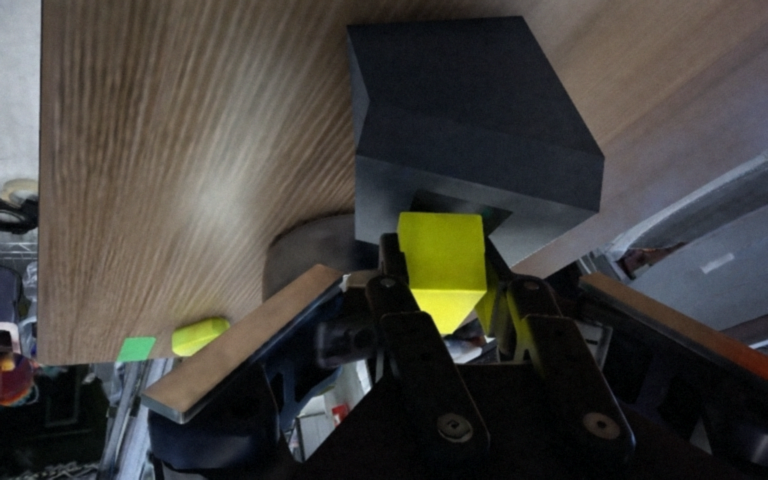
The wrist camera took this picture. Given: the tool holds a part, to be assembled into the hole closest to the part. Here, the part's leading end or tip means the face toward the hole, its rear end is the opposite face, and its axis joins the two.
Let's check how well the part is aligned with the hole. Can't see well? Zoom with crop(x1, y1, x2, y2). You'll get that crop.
crop(290, 110, 560, 380)
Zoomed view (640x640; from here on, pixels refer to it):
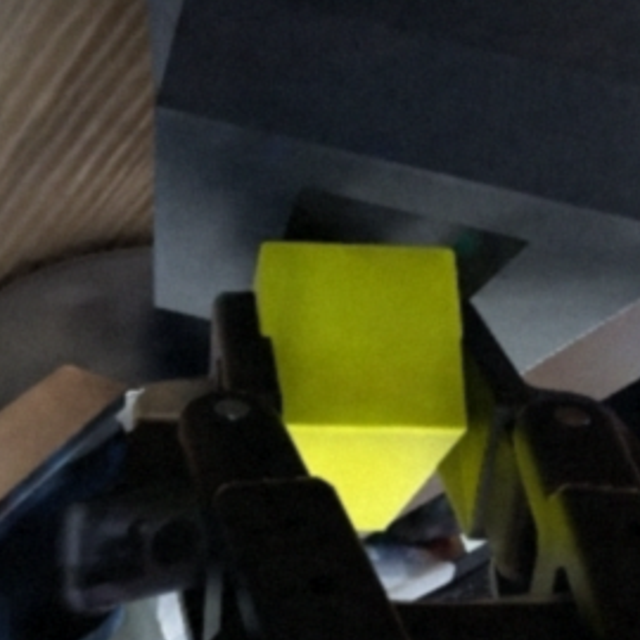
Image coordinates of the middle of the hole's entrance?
(372, 277)
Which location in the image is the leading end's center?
(328, 324)
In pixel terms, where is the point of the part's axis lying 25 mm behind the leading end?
(334, 462)
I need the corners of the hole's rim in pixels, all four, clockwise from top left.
(300, 186), (531, 241), (423, 342), (258, 303)
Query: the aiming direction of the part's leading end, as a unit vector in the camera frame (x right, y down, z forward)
[0.00, -0.90, 0.43]
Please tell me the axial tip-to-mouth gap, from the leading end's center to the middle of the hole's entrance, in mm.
10 mm
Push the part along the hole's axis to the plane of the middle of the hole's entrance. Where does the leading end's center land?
(339, 271)
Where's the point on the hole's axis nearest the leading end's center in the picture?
(361, 330)
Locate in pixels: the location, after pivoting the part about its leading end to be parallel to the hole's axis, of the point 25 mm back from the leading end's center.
(299, 464)
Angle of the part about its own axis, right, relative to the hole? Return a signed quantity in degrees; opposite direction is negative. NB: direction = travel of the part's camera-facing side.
-1
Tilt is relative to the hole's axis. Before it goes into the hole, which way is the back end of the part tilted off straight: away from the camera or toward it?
The back end is tilted 9° toward the camera.
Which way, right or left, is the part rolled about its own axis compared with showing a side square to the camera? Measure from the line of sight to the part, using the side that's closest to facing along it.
Right
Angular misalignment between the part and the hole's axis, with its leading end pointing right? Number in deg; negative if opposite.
-13
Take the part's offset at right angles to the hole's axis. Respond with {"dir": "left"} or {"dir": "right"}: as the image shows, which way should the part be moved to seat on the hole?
{"dir": "right"}
